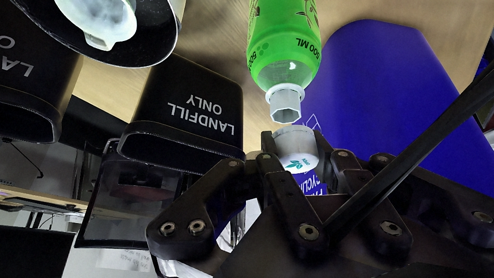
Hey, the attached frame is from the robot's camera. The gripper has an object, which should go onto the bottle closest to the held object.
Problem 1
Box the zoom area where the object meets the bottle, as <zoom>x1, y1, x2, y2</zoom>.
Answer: <zoom>220, 40, 360, 180</zoom>
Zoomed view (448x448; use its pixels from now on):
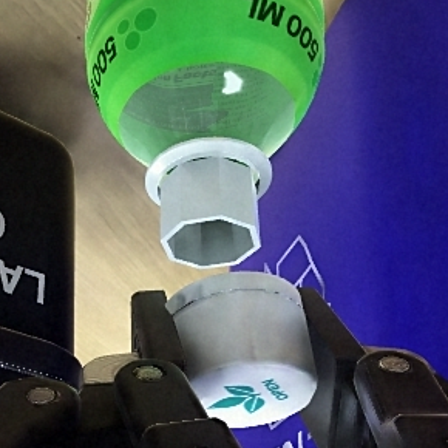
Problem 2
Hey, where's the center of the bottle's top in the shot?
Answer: x=210, y=243
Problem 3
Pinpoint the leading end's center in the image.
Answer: x=229, y=311
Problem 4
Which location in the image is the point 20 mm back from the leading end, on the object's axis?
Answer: x=243, y=395
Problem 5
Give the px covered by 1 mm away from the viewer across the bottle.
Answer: 2.2
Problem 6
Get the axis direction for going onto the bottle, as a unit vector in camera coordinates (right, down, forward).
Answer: [0.04, -0.89, 0.45]
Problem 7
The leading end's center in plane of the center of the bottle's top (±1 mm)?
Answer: No
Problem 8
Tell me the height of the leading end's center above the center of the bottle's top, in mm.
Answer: 25 mm
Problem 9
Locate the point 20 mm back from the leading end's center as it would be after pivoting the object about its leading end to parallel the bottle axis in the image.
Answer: x=234, y=399
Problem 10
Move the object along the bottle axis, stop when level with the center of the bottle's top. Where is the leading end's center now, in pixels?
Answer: x=224, y=212
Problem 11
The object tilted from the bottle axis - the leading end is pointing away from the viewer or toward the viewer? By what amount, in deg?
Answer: Away, 5°
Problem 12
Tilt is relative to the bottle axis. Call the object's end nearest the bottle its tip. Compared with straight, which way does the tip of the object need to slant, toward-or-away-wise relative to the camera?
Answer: Toward the camera
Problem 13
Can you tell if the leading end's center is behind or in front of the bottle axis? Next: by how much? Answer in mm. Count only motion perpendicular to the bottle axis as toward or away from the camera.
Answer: In front, 13 mm
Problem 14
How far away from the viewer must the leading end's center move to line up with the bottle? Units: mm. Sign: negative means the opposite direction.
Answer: 13
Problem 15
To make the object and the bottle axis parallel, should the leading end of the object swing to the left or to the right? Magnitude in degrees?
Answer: Right, 5°
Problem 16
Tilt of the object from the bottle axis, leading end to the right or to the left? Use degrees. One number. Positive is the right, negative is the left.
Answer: -5
